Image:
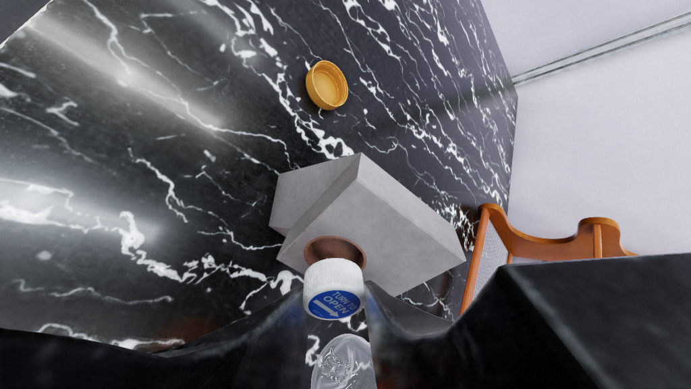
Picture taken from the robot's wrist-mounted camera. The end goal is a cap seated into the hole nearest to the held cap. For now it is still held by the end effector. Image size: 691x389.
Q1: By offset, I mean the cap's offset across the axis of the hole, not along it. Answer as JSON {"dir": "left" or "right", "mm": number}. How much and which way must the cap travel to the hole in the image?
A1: {"dir": "left", "mm": 1}

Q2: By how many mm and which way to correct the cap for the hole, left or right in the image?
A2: 1 mm left

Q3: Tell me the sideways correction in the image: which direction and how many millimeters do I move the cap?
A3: Left, 1 mm

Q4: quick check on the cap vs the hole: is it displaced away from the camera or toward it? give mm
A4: away from the camera, 6 mm

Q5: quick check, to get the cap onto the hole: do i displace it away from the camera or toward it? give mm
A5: toward the camera, 6 mm

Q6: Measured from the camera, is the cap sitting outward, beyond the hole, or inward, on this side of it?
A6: Outward

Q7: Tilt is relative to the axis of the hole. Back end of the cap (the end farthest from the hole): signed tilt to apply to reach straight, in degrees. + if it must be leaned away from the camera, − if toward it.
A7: 2.4°

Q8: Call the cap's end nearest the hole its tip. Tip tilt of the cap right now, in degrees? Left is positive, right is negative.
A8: +11.6°

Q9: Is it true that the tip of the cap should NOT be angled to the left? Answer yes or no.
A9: yes

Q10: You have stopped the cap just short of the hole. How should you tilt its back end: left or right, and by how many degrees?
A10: Left, 11.6°
